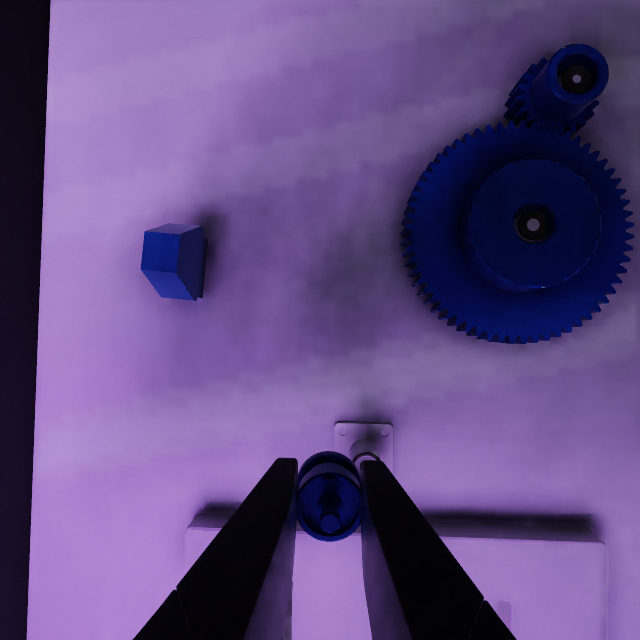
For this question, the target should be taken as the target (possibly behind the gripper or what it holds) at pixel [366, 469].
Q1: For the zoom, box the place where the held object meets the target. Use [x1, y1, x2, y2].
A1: [250, 400, 430, 580]
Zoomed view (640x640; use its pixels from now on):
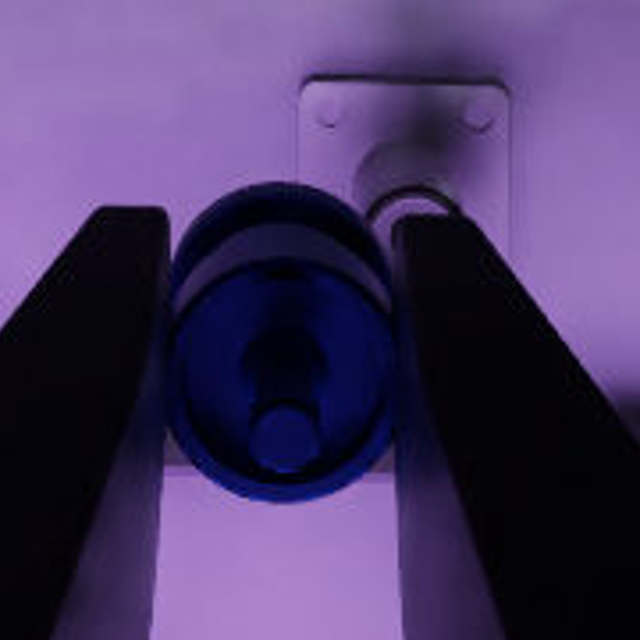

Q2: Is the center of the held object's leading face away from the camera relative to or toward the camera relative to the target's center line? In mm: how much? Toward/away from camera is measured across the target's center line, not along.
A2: toward, 2 mm

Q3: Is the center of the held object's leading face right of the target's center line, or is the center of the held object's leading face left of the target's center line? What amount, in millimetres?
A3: left, 9 mm

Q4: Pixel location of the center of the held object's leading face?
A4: (280, 291)

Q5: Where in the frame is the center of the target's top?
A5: (415, 245)

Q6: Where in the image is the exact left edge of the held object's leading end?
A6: (167, 300)

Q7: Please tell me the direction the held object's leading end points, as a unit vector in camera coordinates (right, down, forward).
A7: [0.01, 0.03, 1.00]

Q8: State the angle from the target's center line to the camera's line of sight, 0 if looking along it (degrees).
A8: 17.3°

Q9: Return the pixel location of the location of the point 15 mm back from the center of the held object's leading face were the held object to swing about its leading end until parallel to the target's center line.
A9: (275, 383)

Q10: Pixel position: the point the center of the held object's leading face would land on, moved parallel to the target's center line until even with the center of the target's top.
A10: (283, 224)
